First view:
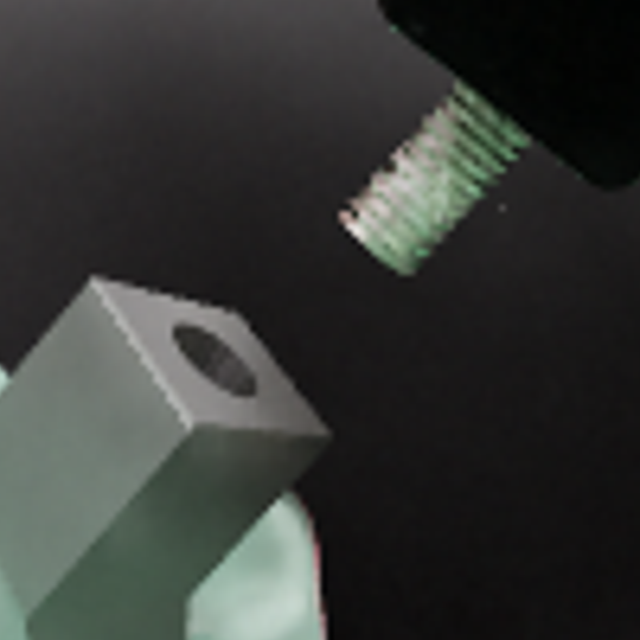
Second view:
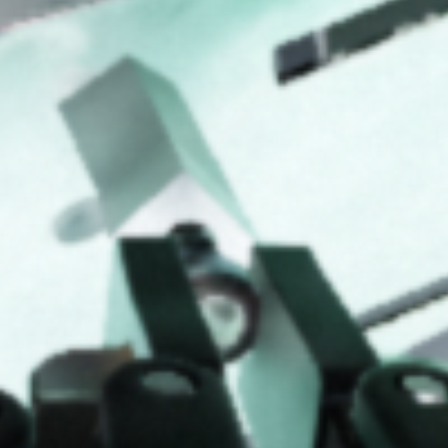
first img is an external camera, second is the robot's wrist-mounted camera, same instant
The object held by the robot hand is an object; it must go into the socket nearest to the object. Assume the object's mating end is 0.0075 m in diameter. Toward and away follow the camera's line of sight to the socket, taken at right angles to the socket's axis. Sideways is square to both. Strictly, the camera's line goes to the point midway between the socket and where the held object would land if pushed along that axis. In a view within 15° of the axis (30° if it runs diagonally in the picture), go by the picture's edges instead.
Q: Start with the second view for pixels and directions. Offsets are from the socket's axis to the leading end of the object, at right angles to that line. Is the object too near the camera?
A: Yes
